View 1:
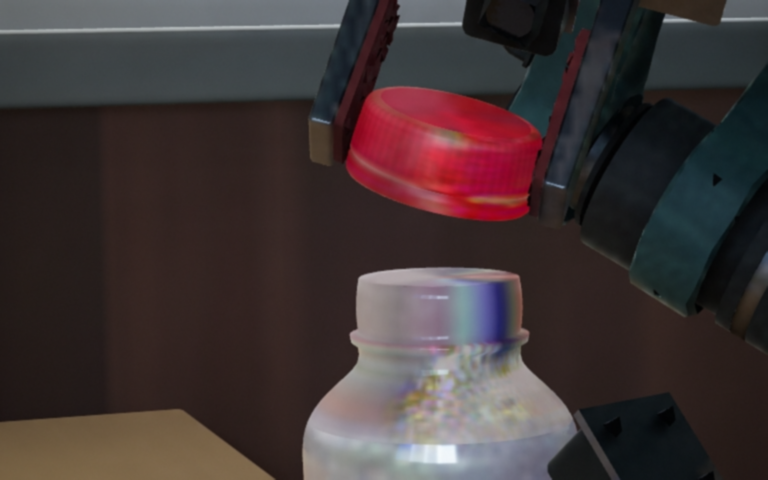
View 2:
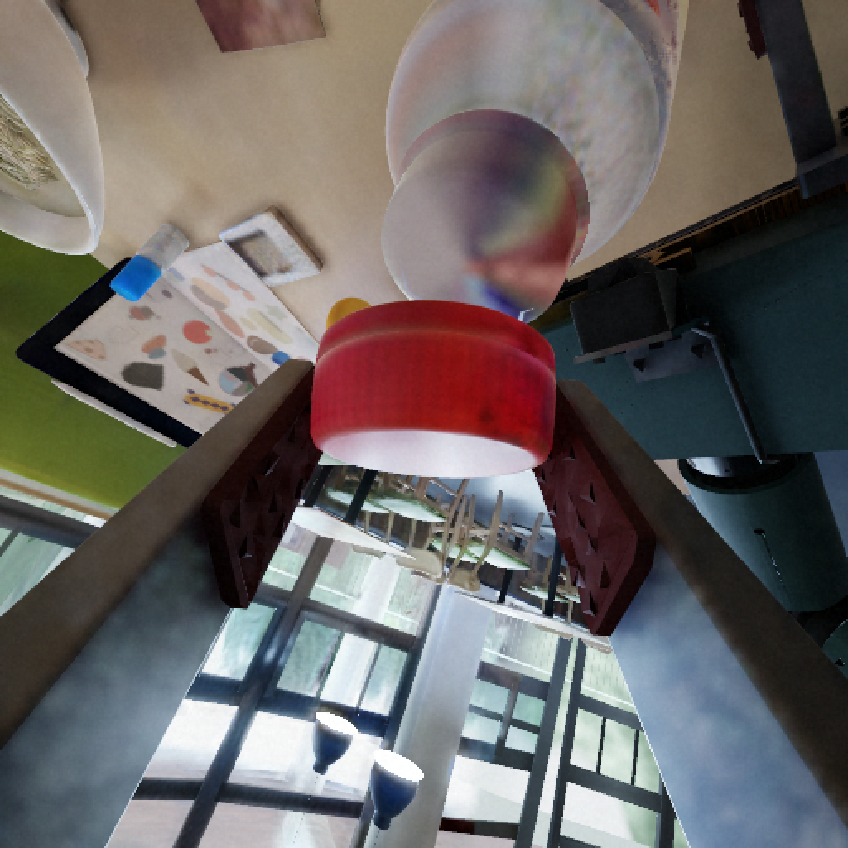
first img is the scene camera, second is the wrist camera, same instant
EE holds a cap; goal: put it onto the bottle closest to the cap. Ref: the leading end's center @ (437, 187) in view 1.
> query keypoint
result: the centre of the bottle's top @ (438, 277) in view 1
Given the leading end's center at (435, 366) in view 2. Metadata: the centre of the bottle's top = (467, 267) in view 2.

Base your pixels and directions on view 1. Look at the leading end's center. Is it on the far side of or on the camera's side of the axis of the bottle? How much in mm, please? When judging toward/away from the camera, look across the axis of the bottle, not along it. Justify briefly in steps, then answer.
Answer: View 1: leading end at (437, 187), bottle at (438, 277)
View 2: leading end at (435, 366), bottle at (467, 267)
Let g be the gap along the axis, d the offset away from view 1's camera, and s the offset to the right in view 1
s ≈ -0.1 mm
In view 1 it looks 19.5 mm out along the axis: 0.99 g + 0.13 d = 19.5
In view 2 it looks 17.4 mm out along the axis: 0.68 g - 0.69 d - 0.23 s = 17.4
Solving: g = 20.4 mm, d = -5.1 mm
=> camera's side, 5.1 mm
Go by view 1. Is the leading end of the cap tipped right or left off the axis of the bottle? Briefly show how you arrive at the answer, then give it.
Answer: Leading end at (437, 187)
10 mm back along its center line: (448, 144)
If it were straight, that would be at (436, 141)
The difference has a component of 11.2 px right
At about 4.62 px/mm, that's 11.2 / 4.62 = 2.4 mm
Its tail end leans asin(2.4 / 10) = 14° that way, so its leading end points left
=> left
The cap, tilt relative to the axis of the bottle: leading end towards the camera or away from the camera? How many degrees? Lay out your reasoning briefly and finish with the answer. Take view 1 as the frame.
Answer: If it were straight, the cap would be seen about 85° from end-on
It's seen about 75° from end-on
Its tail end leans 85 - 75 = 10° towards the camera, so its leading end points away from the camera
=> away, 10°
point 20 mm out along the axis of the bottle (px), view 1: (437, 187)
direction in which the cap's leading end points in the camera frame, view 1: [-0.22, 0.93, 0.29]
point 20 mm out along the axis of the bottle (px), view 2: (434, 347)
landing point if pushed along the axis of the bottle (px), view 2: (467, 287)
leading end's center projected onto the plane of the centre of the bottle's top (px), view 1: (438, 280)
